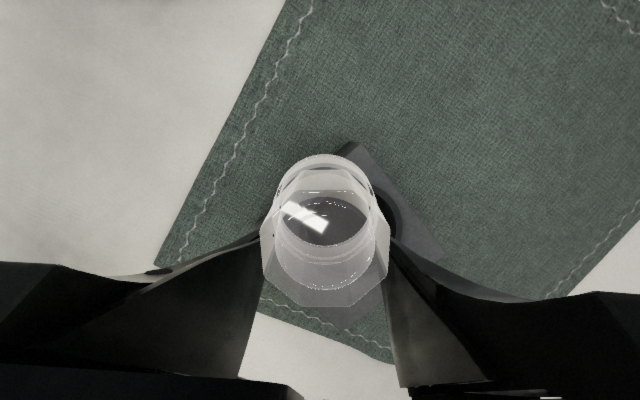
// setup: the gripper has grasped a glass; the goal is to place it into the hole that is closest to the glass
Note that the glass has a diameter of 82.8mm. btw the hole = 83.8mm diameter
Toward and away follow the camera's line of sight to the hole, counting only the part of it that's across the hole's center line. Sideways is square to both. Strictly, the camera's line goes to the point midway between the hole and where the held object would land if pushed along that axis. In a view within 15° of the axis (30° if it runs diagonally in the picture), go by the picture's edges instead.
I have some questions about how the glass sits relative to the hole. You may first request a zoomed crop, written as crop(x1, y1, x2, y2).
crop(210, 40, 480, 310)
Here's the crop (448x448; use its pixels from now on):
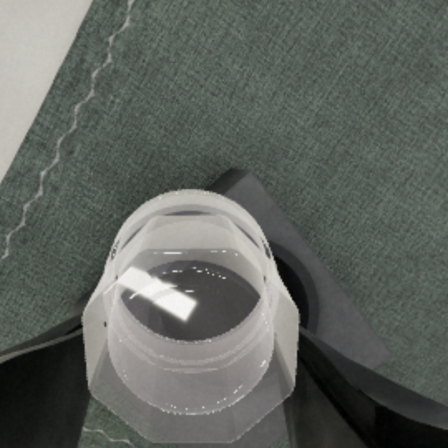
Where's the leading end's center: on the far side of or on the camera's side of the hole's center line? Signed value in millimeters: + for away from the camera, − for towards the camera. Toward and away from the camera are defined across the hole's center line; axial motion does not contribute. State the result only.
-38
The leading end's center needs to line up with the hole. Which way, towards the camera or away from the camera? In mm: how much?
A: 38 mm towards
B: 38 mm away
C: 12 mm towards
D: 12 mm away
B
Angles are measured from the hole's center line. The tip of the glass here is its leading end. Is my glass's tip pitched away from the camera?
Yes.
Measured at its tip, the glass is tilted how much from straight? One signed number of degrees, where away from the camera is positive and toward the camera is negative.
+3°
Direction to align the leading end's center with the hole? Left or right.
right
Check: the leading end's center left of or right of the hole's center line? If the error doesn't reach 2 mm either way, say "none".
left
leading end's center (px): (190, 271)
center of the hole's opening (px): (234, 320)
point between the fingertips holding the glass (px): (191, 315)
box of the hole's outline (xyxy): [159, 247, 308, 386]
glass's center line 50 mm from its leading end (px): (190, 305)
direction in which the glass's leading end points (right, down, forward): [0.02, -0.26, 0.97]
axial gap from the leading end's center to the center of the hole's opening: 5 mm
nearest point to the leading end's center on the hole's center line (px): (236, 324)
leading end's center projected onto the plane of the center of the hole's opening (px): (189, 268)
